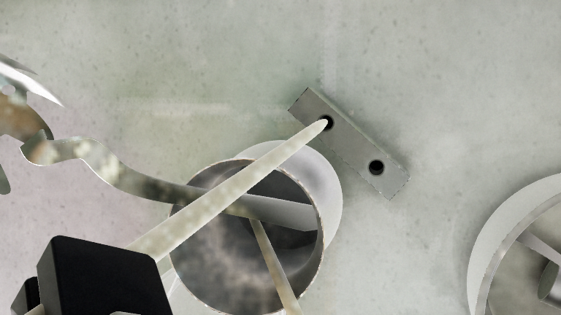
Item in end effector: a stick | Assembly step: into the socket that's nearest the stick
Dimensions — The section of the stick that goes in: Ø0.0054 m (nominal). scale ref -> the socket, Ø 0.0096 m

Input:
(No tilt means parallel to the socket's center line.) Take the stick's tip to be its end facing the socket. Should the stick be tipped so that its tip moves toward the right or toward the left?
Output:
Its tip should move toward the left.
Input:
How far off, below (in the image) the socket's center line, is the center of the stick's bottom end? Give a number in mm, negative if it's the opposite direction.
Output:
-4.1
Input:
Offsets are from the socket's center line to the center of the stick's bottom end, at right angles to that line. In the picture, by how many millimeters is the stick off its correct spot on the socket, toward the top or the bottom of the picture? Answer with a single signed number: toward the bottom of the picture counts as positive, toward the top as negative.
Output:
-4.1 mm
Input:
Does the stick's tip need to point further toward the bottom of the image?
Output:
Yes
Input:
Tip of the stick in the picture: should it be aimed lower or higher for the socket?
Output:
lower
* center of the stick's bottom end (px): (325, 121)
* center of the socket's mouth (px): (325, 122)
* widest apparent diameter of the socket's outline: 15 px
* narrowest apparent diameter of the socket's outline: 15 px
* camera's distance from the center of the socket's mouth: 43.4 cm
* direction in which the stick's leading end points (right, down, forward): [0.28, -0.21, 0.94]
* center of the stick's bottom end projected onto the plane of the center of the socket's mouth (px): (339, 116)
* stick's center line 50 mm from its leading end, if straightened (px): (315, 124)
